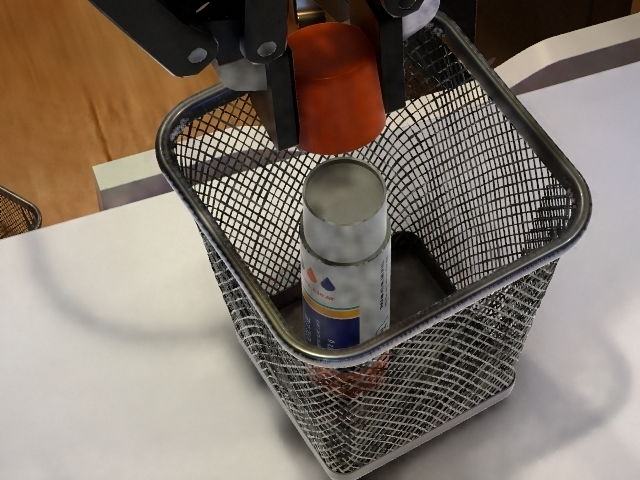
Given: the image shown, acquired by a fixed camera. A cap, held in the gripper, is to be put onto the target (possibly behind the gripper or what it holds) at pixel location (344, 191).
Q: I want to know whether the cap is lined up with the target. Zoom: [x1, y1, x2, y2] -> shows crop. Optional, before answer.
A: [230, 30, 480, 280]
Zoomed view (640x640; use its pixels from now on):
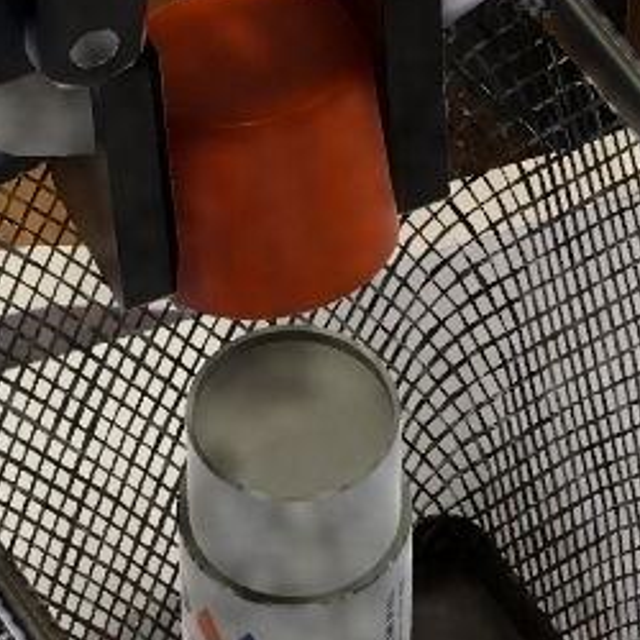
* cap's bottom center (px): (273, 242)
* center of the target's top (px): (292, 412)
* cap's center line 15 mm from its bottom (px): (253, 129)
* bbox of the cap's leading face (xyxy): [147, 165, 399, 322]
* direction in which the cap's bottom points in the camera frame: [0.15, 0.76, 0.64]
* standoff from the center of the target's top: 25 mm
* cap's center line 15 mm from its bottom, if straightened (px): (271, 157)
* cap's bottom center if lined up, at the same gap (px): (290, 280)
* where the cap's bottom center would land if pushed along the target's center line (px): (275, 374)
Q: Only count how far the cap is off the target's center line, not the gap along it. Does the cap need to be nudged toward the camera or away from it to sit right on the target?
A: Toward it
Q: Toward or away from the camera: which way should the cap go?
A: Toward the camera
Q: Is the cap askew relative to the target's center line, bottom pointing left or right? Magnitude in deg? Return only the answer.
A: 7° right
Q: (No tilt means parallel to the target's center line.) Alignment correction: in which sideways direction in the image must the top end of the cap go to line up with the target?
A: Right
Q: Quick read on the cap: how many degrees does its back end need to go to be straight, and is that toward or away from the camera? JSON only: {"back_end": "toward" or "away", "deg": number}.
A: {"back_end": "toward", "deg": 17}
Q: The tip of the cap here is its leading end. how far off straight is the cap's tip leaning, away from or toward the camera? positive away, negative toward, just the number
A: -17°
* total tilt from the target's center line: 18°
